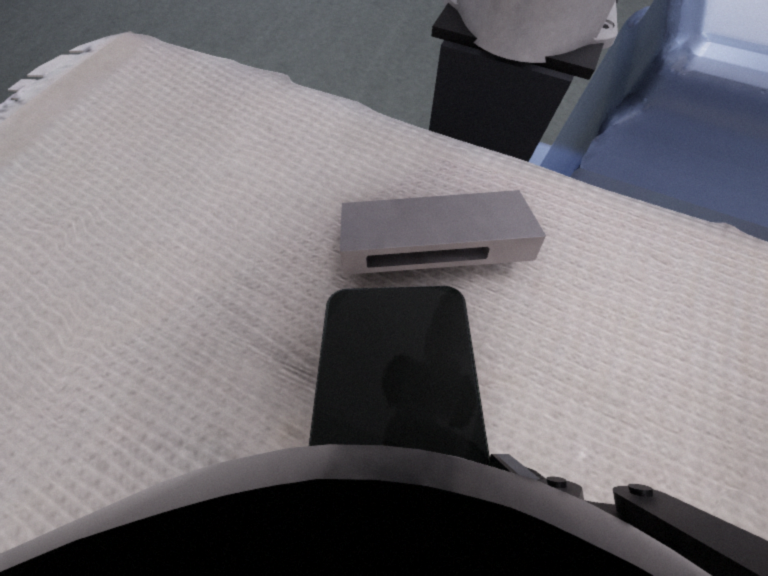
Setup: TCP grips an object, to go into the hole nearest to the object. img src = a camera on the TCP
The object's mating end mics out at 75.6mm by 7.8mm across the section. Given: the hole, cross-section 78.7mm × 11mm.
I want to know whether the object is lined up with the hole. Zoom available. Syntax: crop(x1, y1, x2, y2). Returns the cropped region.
crop(250, 190, 560, 500)
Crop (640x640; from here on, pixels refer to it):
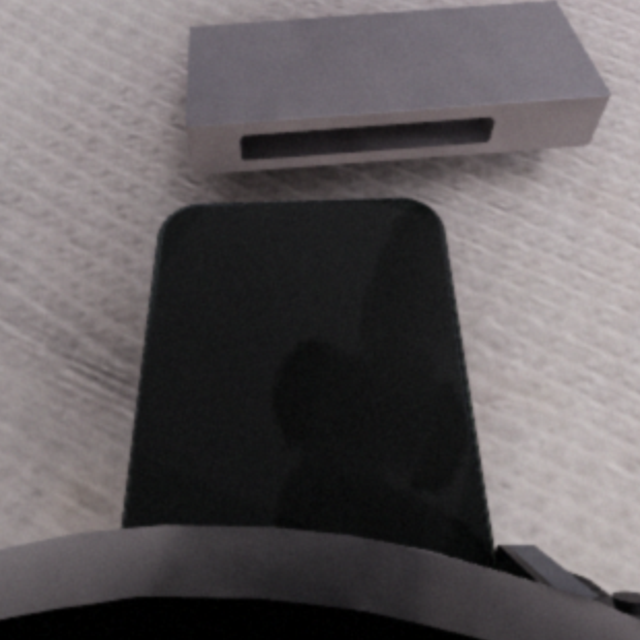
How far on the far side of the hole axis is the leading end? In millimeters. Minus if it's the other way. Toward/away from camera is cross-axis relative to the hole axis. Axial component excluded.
-10
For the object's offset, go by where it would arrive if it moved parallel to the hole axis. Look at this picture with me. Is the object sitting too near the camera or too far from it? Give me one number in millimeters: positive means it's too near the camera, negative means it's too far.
+10 mm
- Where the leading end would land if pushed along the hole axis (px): [290, 128]
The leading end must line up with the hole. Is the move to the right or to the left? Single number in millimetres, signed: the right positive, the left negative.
22
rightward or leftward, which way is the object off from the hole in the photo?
leftward
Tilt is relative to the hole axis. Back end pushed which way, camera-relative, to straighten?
Toward the camera.
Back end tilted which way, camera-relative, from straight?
Away from the camera.
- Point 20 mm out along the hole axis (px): [376, 187]
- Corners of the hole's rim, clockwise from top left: [238, 135], [496, 116], [489, 142], [241, 160]
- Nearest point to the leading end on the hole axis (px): [382, 214]
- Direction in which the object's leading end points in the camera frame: [0.01, -0.84, 0.55]
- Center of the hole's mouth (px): [366, 139]
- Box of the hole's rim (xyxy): [238, 116, 496, 160]
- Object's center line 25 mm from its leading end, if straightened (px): [307, 281]
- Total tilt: 8°
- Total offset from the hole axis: 24 mm
